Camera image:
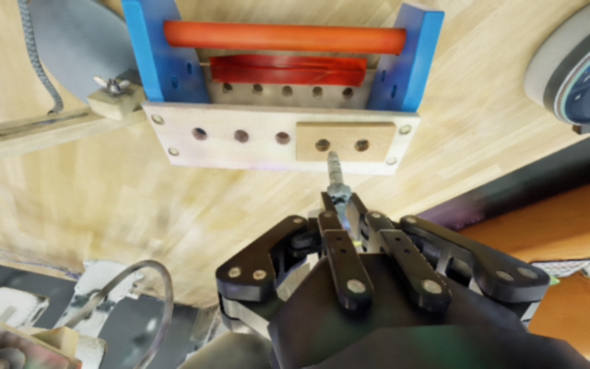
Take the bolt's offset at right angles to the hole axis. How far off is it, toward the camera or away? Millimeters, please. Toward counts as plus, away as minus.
-4.6 mm

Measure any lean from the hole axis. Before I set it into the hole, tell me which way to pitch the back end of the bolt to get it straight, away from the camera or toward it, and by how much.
Toward the camera by 6°

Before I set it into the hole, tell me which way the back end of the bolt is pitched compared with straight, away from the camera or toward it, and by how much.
Away from the camera by 6°

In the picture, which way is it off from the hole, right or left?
right

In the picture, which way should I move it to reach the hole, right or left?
left
